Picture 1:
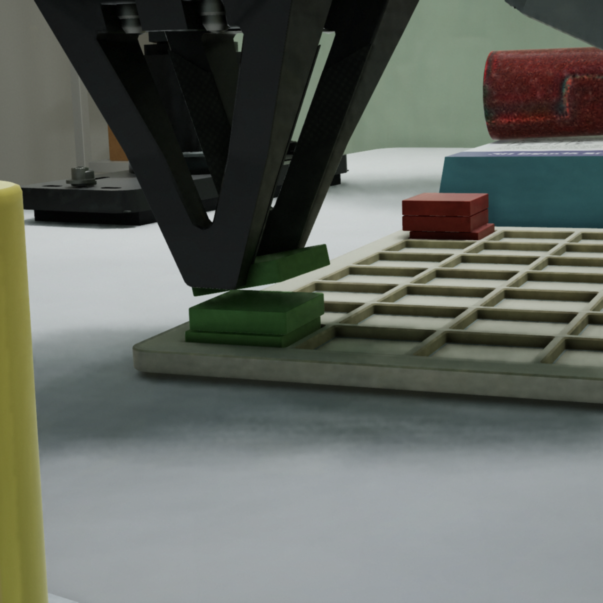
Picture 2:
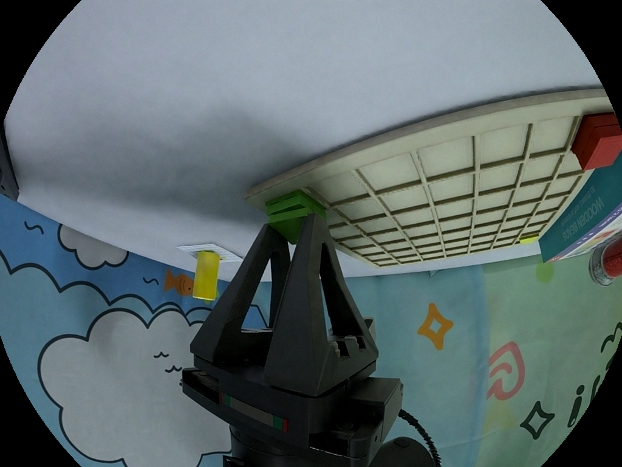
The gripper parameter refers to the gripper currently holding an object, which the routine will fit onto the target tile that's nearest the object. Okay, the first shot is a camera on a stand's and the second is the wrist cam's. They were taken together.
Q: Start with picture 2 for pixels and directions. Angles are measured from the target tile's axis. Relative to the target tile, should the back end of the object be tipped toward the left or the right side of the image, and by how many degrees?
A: Toward the right side, 7 degrees
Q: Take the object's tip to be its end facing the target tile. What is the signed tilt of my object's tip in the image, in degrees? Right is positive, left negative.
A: 7°
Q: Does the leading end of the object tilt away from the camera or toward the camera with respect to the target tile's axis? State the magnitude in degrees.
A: 9 degrees away
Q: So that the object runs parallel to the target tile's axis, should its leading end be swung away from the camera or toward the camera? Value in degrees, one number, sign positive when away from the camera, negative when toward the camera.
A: -9
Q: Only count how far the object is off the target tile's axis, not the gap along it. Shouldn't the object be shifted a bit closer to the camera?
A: No
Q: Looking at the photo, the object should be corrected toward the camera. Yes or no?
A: No
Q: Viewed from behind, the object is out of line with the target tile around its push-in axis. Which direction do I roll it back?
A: Counterclockwise
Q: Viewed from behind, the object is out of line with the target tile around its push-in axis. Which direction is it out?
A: Clockwise
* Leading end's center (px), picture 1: (263, 280)
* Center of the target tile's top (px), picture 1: (257, 300)
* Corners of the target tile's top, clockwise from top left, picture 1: (186, 308), (232, 289), (325, 292), (285, 312)
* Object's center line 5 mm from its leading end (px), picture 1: (258, 260)
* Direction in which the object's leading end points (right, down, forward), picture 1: [0.21, 0.97, 0.09]
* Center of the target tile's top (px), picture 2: (296, 217)
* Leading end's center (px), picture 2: (300, 224)
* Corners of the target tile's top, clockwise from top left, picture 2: (265, 214), (299, 203), (326, 221), (293, 229)
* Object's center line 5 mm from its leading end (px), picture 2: (298, 231)
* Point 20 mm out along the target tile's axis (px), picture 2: (293, 251)
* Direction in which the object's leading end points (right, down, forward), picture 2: [0.15, -0.85, 0.50]
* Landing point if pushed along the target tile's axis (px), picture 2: (300, 217)
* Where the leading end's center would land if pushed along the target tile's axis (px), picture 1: (263, 297)
